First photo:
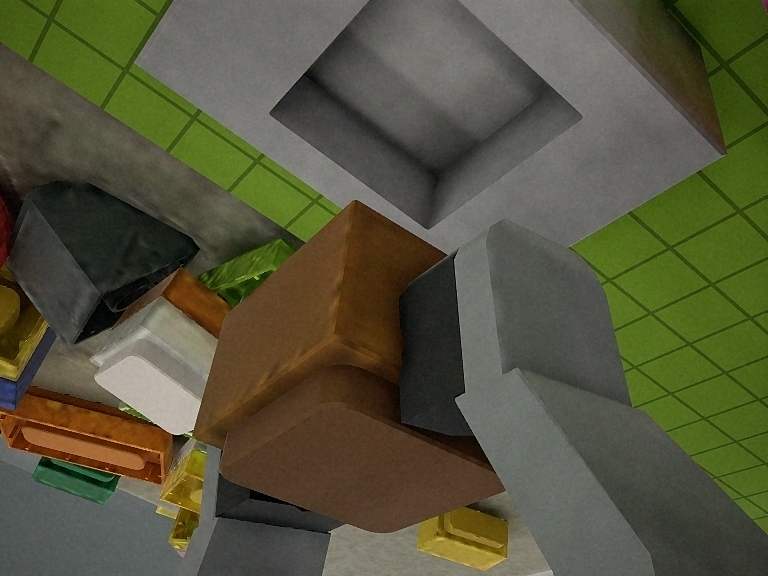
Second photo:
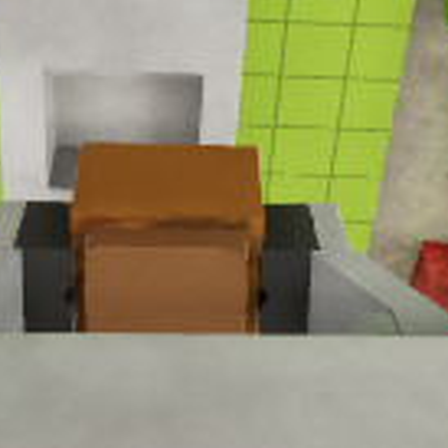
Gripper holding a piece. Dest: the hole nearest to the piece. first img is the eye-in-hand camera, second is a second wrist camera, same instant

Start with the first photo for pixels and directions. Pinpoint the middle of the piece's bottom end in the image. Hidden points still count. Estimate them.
[380, 315]
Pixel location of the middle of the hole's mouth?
[420, 115]
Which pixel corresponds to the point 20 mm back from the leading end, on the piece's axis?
[365, 449]
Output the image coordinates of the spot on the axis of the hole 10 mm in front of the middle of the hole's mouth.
[411, 157]
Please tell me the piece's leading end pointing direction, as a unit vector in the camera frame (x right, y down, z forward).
[0.09, -0.78, 0.62]
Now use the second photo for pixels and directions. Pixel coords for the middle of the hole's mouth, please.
[122, 133]
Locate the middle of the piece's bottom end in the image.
[168, 213]
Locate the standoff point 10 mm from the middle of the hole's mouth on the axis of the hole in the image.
[119, 166]
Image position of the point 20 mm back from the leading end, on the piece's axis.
[165, 294]
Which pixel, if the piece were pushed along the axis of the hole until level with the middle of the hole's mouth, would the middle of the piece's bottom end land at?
[171, 111]
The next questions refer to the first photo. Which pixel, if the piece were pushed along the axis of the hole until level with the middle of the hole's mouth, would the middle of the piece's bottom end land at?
[408, 177]
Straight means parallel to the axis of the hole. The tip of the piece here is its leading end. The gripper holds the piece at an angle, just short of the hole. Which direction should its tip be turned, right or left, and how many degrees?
Right, 4 degrees
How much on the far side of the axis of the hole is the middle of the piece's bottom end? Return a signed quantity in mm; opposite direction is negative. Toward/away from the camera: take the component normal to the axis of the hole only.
12.3
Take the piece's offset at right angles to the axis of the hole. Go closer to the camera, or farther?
Closer.
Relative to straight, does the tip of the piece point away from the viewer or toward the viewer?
toward
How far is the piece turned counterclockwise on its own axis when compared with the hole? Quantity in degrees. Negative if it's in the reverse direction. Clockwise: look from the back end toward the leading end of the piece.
1
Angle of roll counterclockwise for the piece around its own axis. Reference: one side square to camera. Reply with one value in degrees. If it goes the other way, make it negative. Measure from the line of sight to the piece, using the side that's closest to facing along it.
-34
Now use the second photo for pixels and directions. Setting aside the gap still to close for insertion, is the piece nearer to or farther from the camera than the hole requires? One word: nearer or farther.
nearer
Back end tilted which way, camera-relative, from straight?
Toward the camera.
